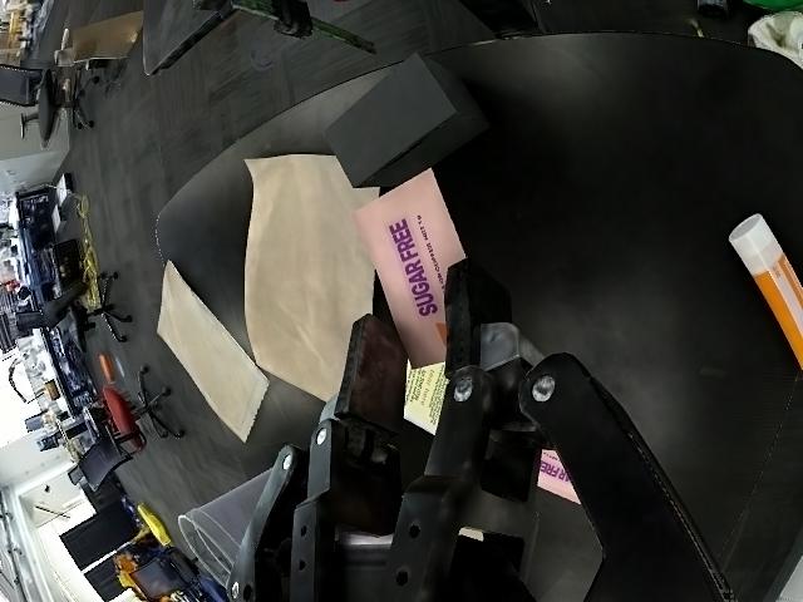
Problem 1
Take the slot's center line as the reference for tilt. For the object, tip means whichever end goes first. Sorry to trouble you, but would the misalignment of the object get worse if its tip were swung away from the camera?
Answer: Yes

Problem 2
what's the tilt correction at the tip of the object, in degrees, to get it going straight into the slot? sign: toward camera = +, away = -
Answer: +2°

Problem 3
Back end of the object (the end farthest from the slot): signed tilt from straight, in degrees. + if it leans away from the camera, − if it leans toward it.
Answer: -2°

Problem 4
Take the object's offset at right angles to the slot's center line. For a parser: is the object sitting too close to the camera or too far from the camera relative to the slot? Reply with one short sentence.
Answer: It is too close to the camera.

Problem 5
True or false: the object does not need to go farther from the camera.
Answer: False

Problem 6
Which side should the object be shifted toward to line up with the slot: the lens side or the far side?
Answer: the far side

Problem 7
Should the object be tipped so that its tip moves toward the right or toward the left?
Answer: Its tip should move toward the left.

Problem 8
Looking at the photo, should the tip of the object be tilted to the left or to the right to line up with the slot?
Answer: To the left.

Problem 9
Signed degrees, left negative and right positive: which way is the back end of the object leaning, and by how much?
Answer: -7°

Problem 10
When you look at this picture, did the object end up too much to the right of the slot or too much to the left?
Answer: left

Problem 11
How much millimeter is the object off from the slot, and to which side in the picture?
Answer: 12.3 mm to the left
